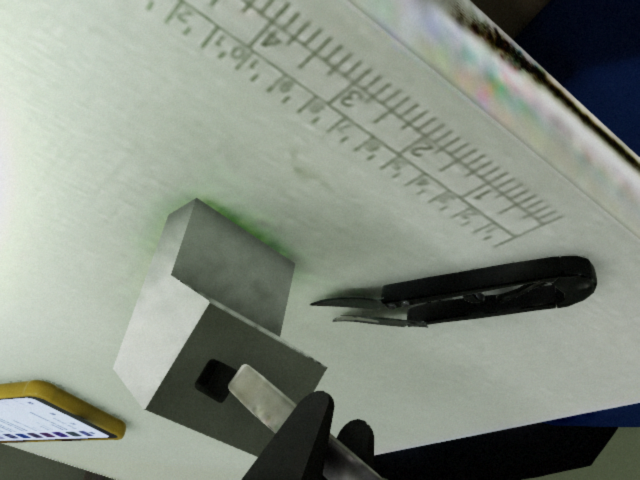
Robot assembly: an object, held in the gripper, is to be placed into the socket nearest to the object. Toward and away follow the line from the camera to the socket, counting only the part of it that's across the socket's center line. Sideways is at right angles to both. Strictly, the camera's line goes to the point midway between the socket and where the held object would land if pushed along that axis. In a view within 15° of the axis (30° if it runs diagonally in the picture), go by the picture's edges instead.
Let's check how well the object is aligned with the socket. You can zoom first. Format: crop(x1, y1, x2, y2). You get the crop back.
crop(140, 250, 340, 450)
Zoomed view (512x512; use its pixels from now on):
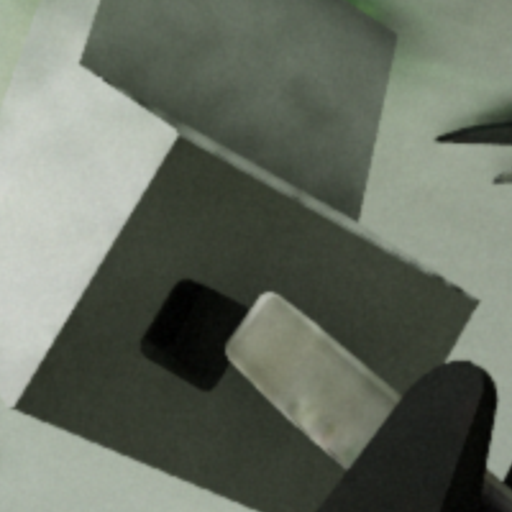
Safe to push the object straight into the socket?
Not yet. Roll the object 7° anticlockwise, as seen from its back end. Shift the object 4.2 mm toward the bottom of the picture and 5.1 mm away from the viewer. Then slide it straight in.
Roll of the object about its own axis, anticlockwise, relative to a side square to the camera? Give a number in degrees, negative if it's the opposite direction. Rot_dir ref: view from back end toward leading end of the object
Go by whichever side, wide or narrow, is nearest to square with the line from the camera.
5
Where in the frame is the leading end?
(252, 325)
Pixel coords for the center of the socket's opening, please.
(196, 334)
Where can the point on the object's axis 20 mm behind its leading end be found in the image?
(345, 406)
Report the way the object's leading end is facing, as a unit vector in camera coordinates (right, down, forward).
[-0.51, -0.17, 0.85]
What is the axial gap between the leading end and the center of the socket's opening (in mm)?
14.8 mm
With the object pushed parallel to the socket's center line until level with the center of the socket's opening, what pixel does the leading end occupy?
(192, 274)
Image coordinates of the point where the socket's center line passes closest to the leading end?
(255, 389)
